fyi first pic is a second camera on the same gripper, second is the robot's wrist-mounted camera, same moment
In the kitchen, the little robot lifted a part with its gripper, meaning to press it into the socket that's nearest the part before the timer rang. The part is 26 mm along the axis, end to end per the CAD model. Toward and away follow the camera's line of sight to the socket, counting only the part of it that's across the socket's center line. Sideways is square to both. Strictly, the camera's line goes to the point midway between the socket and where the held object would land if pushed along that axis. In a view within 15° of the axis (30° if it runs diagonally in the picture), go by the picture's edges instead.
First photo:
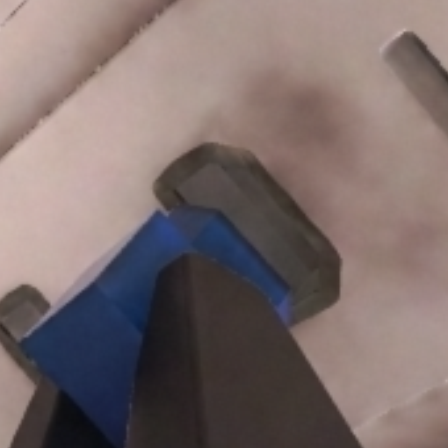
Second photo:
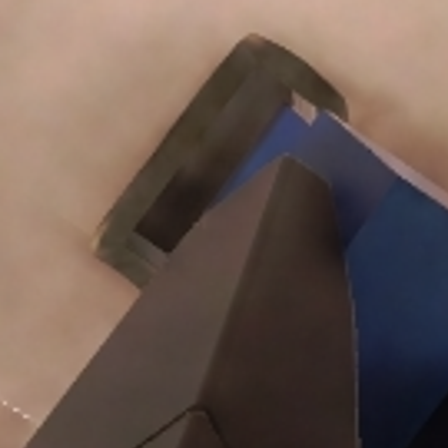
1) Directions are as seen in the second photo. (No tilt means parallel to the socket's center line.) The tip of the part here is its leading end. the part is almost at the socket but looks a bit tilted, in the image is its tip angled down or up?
its tip is angled up.
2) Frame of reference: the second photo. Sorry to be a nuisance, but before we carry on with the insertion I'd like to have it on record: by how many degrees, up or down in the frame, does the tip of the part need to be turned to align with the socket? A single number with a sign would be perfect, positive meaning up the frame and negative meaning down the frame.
-3°
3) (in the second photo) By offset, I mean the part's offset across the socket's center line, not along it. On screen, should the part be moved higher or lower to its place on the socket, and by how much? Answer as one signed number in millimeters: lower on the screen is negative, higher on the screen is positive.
+0.6 mm
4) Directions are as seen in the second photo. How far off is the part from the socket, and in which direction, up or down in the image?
0.6 mm down
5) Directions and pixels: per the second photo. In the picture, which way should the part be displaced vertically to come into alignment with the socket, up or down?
Up
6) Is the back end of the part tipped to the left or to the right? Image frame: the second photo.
right
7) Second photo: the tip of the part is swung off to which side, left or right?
left
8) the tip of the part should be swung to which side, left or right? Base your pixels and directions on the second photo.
right
